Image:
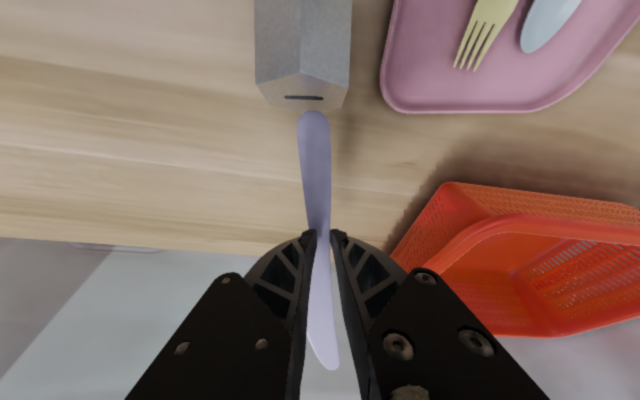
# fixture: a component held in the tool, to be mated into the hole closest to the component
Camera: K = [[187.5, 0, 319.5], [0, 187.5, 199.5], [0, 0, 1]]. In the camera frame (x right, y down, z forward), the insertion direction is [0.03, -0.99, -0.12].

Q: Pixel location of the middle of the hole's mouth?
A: [303, 97]
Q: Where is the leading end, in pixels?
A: [312, 110]
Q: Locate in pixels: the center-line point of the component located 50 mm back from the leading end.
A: [316, 196]
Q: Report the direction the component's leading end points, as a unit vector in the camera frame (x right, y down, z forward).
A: [-0.03, -0.99, -0.14]
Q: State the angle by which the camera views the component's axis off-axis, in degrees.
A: 72°
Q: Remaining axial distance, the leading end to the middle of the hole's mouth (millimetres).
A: 6 mm
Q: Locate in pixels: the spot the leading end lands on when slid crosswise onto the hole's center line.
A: [303, 109]
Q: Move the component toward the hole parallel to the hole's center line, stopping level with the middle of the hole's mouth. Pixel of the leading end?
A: [313, 99]
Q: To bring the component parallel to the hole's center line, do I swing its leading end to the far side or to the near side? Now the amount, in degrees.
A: far side, 1°
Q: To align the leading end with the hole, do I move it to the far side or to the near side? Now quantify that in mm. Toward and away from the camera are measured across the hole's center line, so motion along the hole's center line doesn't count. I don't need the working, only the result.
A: near side, 2 mm
